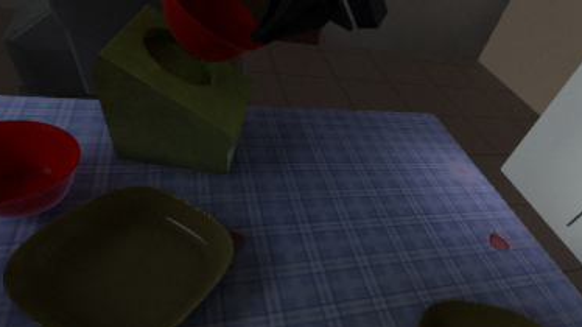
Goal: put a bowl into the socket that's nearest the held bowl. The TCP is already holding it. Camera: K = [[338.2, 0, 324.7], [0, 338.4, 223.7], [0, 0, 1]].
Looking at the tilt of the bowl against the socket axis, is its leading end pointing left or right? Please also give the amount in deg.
1° left
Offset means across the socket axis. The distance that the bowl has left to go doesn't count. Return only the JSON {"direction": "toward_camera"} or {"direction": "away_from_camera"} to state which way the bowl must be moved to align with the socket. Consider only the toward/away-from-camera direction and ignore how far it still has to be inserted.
{"direction": "toward_camera"}
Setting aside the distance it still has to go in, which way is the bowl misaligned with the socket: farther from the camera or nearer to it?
Farther
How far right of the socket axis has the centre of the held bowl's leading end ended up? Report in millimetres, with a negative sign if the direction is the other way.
6
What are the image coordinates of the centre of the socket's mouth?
(181, 56)
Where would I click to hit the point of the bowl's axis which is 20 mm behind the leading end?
(204, 28)
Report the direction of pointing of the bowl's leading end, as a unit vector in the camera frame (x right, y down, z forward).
[-0.66, 0.49, 0.58]
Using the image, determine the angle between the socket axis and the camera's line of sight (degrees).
59
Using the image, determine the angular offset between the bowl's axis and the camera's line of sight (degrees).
62
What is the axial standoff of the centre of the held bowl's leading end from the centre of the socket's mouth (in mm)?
14
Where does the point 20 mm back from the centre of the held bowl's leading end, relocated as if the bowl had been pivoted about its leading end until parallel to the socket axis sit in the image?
(203, 28)
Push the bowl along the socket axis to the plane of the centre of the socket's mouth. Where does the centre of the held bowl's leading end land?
(190, 53)
